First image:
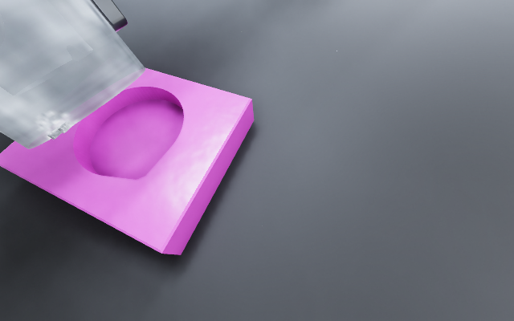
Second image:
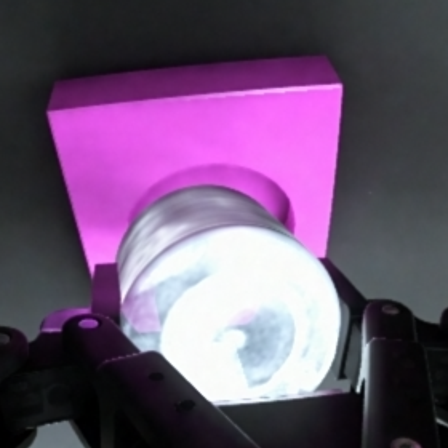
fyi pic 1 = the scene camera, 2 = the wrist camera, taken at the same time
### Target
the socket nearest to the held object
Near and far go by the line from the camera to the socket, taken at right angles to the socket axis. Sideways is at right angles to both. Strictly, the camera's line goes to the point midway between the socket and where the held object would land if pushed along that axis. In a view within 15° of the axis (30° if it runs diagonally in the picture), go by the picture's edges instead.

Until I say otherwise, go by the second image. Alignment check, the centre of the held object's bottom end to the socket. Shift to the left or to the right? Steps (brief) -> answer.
Leading end at [198, 278], socket at [206, 237]
Gap along the axis ≈ 21.9 mm
Pushed straight in, it lands at [194, 232]
Its miss has a component of 11.5 px to the left
Scale that way ≈ 2.78 px/mm
Offset = 11.5 / 2.78 = 4.1 mm
Answer: Right

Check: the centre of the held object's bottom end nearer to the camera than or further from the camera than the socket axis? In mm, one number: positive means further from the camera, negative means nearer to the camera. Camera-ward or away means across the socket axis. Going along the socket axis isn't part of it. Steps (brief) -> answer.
The second image: leading end at [198, 278], socket at [206, 237]
The first image: leading end at [89, 105], socket at [130, 128]
Let g be the gap along the axis, d the offset away from the second image's camera, and s the offset to the right in the second image
s ≈ -4.1 mm
In the second image it looks 13.3 mm out along the axis: 0.69 g + 0.72 d + 0.01 s = 13.3
In the first image it looks 17.4 mm out along the axis: 0.76 g - 0.62 d + 0.21 s = 17.4
Solving: g = 22.0 mm, d = -2.5 mm
Answer: -2.5

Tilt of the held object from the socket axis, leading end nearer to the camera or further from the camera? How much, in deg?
27° further

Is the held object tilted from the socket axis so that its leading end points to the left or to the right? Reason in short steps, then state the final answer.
Leading end at [198, 278]
50 mm back along its center line: [227, 347]
If it were straight, that would be at [207, 412]
The difference has a component of 24.3 px to the right
At about 3.84 px/mm, that's 24.3 / 3.84 = 6.3 mm
Its back end leans asin(6.3 / 50) = 7° that way, so its leading end points to the left
Answer: Left
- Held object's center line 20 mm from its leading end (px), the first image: [41, 62]
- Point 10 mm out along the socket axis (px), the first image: [118, 117]
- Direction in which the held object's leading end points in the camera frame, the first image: [0.41, 0.66, 0.64]
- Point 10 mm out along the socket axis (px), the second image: [208, 257]
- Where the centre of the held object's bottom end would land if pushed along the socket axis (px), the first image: [121, 132]
